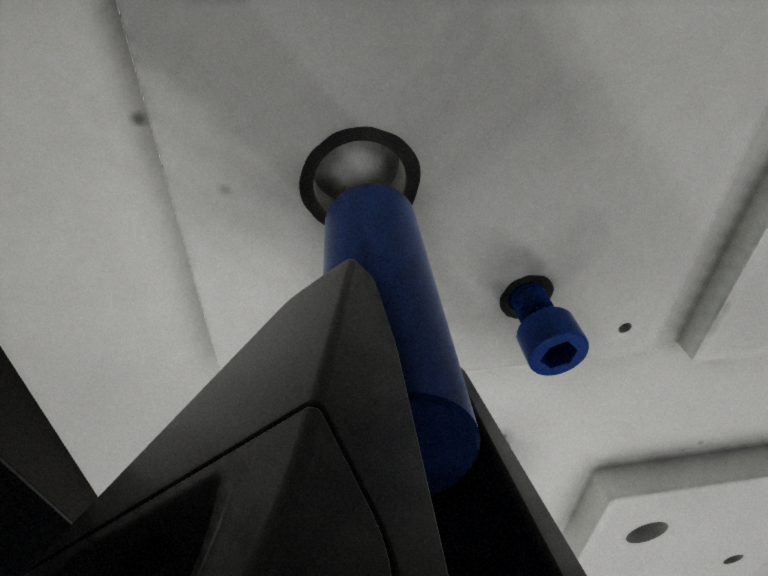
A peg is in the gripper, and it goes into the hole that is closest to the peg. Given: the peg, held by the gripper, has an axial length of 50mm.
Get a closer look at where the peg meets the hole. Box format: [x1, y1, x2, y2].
[210, 60, 510, 360]
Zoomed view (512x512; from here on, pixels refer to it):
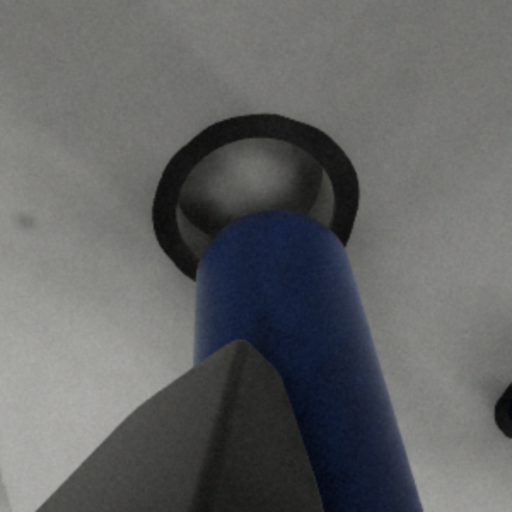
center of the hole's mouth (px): x=256, y=213
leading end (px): x=274, y=281
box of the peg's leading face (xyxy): [195, 207, 351, 348]
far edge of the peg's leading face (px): x=289, y=346
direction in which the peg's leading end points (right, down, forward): [-0.08, -0.55, 0.83]
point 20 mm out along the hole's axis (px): x=283, y=321
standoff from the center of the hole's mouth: 9 mm
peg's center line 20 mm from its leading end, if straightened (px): x=305, y=408
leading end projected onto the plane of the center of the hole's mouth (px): x=263, y=238

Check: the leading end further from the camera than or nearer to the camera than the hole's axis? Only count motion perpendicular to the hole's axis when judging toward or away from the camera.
further

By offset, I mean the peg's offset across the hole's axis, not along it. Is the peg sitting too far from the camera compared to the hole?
Yes

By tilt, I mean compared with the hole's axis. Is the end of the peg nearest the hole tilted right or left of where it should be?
right

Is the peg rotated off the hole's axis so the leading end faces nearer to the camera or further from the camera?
further

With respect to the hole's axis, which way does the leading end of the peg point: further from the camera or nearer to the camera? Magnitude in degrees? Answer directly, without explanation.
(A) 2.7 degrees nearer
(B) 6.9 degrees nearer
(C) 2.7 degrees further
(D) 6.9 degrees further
D
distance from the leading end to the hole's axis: 3 mm
